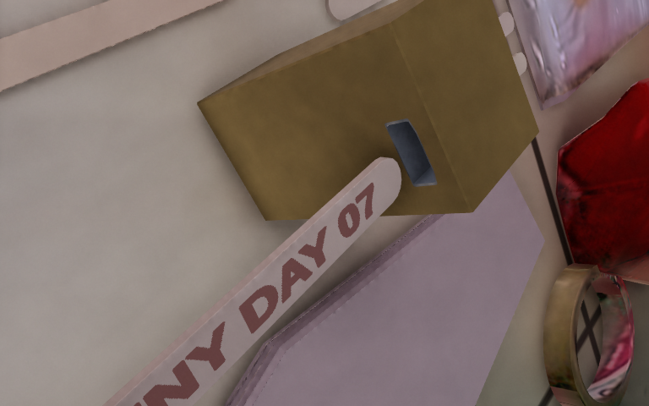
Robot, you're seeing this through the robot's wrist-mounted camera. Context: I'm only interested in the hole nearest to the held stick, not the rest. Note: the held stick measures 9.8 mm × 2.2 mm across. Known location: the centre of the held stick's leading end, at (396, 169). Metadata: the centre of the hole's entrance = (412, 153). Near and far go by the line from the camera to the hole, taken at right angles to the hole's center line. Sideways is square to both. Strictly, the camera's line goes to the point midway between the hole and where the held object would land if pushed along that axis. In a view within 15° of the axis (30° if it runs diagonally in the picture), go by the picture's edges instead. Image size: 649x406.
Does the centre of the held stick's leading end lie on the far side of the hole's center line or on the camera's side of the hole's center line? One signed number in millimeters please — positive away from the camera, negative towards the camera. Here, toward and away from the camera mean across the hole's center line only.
3.6

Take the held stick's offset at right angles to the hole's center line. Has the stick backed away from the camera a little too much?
Yes

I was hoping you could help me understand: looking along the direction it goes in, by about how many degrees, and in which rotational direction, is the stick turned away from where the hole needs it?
13° clockwise

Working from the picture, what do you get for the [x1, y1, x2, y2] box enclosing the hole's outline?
[386, 120, 437, 184]

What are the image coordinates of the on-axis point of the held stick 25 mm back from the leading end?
(320, 242)

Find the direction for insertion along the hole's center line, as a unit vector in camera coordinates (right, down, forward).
[0.62, -0.55, 0.56]

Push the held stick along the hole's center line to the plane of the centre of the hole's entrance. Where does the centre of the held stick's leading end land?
(403, 163)

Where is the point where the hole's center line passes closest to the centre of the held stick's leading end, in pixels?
(405, 160)
